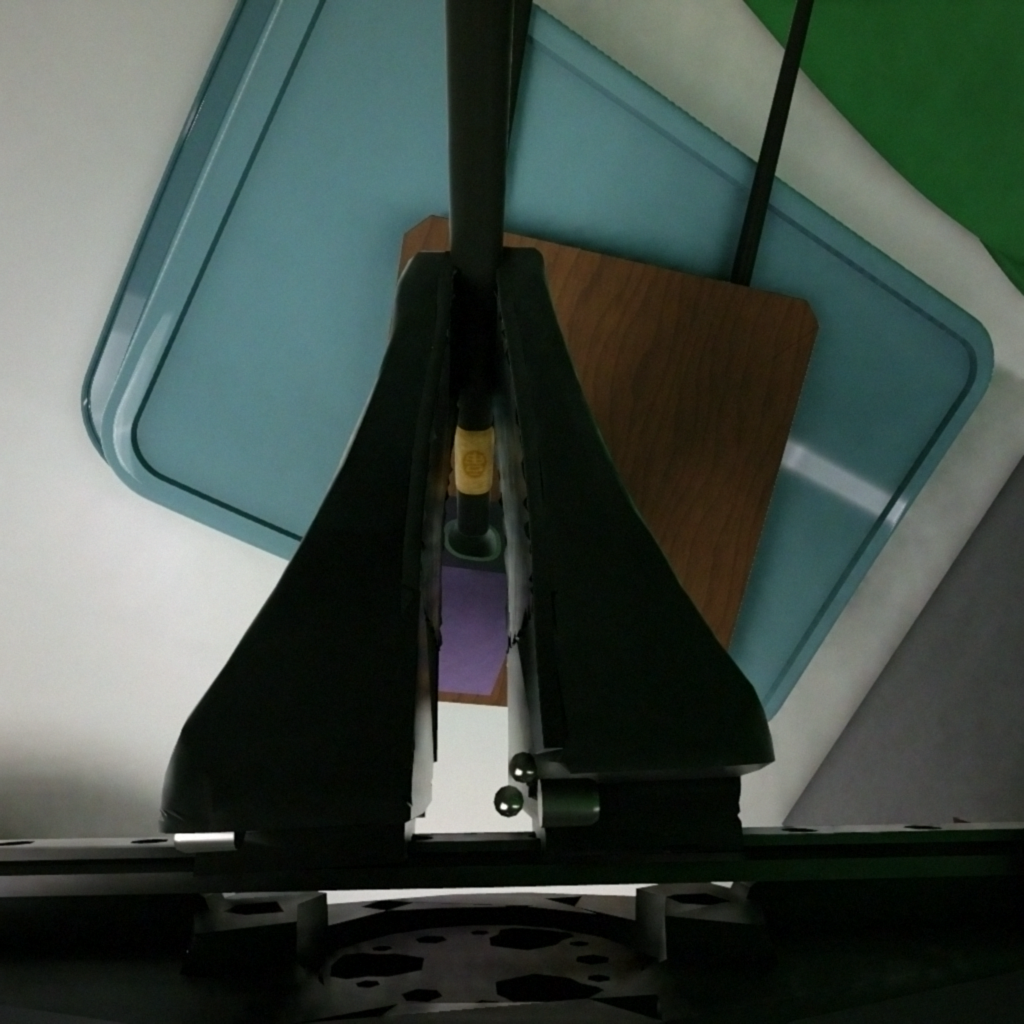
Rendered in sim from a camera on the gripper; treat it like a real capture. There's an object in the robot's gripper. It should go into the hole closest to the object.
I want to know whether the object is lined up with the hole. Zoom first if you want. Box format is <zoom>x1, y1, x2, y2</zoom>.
<zoom>410, 430, 600, 620</zoom>
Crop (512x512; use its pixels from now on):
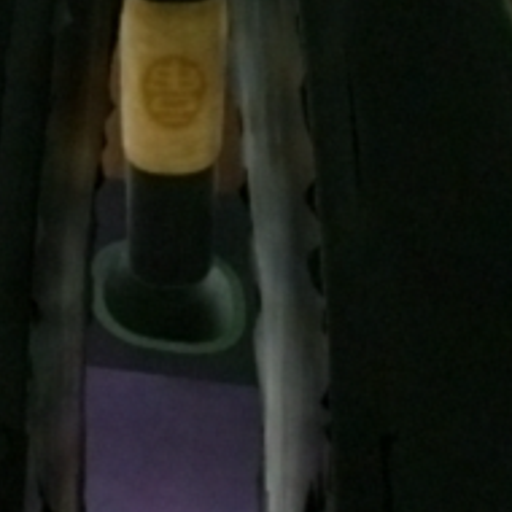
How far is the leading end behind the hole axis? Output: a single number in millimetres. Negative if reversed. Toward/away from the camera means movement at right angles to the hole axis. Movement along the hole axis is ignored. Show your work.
Leading end at (170, 256), hole at (168, 294)
Gap along the axis ≈ 2.7 mm
Pushed straight in, it lands at (163, 280)
Its miss has a component of 12.3 px away from the viewer
Scale that way ≈ 8.37 px/mm
Offset = 12.3 / 8.37 = 1.5 mm
Final answer: 1.5
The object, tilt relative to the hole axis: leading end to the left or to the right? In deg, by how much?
8° right
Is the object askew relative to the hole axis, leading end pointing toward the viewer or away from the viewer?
Away
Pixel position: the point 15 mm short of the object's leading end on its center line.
(172, 151)
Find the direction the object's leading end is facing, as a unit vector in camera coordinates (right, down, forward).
[-0.05, 0.52, 0.85]
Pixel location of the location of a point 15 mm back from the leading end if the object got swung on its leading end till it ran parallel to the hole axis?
(213, 110)
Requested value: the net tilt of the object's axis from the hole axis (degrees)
21
